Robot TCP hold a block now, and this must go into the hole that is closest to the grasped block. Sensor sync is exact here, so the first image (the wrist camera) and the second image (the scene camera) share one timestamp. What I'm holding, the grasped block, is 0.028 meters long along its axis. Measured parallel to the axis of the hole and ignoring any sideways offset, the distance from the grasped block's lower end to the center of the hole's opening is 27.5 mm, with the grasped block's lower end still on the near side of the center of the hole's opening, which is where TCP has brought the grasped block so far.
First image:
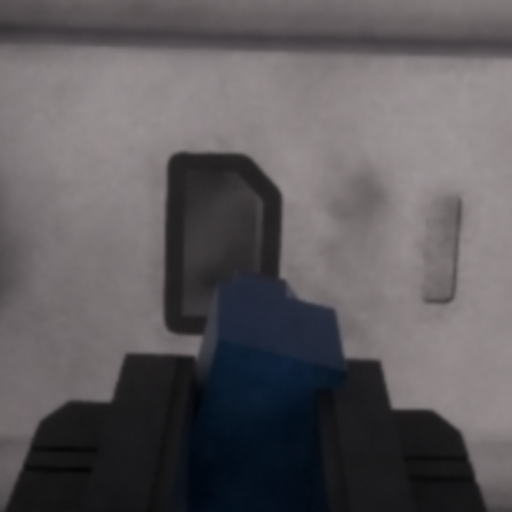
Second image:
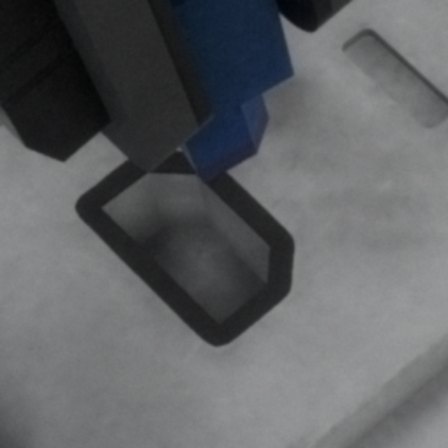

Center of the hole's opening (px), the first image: [223, 245]
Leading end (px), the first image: [253, 352]
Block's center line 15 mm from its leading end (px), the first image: [252, 405]
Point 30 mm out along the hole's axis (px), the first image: [235, 329]
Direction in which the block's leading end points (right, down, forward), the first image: [-0.02, -0.20, 0.98]
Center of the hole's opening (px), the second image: [195, 235]
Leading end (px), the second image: [196, 91]
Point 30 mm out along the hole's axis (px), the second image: [148, 66]
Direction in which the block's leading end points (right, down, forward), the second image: [0.11, 0.35, 0.93]
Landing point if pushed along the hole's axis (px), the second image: [234, 243]
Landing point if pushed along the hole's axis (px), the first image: [240, 272]
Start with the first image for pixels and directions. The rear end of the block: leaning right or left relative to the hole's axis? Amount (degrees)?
4° left
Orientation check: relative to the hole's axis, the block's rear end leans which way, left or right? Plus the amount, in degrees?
4° left
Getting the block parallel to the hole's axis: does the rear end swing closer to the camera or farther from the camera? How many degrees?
1° farther
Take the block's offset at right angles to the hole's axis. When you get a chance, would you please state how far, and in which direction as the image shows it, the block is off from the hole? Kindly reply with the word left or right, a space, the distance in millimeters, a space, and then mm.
right 1.6 mm
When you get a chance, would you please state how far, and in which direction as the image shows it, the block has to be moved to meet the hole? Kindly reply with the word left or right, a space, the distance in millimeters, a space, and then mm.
left 1.6 mm
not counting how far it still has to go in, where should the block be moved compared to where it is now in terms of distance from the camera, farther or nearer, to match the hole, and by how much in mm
nearer, 3.9 mm
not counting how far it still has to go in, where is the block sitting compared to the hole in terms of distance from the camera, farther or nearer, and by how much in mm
farther, 3.9 mm
